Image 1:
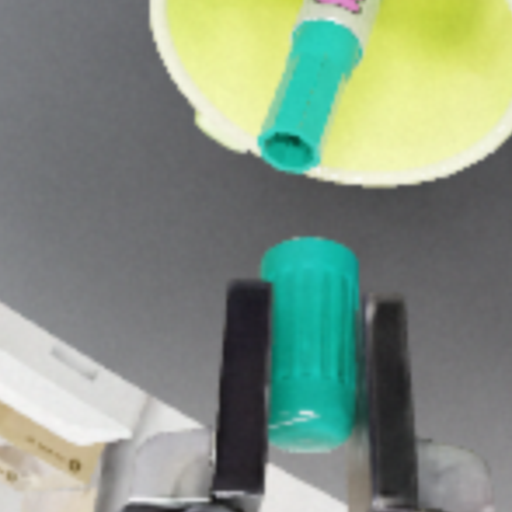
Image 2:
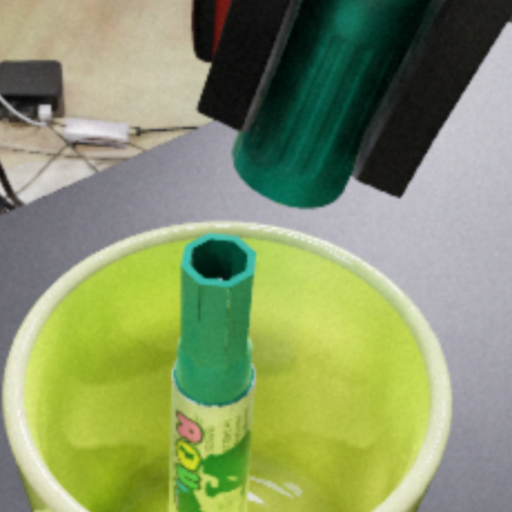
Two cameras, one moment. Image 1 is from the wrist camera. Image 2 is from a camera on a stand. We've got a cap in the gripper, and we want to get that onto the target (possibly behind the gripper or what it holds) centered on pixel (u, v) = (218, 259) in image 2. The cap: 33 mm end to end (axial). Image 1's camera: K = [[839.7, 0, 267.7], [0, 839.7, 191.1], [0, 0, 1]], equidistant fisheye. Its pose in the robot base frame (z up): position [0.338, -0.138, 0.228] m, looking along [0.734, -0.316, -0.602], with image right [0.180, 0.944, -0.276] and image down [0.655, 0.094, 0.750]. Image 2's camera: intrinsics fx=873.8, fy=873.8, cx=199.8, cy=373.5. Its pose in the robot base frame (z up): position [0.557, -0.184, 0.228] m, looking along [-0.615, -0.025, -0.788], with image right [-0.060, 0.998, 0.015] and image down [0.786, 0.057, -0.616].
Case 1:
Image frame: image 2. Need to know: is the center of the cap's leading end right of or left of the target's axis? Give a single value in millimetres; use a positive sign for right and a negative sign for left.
9.5
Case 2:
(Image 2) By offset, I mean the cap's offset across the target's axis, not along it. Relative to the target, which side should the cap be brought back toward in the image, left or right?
Left
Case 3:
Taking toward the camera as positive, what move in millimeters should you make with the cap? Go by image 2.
-3.7 mm
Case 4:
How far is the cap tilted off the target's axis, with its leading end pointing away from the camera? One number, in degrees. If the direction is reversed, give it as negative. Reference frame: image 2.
2
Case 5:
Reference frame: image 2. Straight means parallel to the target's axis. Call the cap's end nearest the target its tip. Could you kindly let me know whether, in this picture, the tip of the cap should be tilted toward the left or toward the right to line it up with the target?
The tip should be tilted toward the right.
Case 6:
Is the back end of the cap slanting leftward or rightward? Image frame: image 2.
It slants rightward.
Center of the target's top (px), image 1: (288, 150)
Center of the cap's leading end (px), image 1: (309, 266)
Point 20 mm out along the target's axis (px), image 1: (259, 232)
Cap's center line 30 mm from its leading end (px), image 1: (306, 423)
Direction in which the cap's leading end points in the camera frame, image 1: [0.04, -0.77, 0.63]
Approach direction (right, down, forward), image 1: [0.28, -0.75, 0.60]
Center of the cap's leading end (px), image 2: (288, 166)
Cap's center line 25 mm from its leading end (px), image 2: (355, 12)
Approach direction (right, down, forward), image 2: [-0.02, 0.62, 0.79]
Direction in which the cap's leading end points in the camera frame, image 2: [-0.25, 0.56, 0.79]
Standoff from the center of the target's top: 23.1 mm
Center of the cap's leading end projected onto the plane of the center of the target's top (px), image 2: (274, 279)
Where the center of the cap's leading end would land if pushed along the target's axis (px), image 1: (338, 169)
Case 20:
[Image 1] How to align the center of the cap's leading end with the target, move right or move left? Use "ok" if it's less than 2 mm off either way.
Left
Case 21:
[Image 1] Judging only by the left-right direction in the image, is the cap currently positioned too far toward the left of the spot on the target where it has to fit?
No
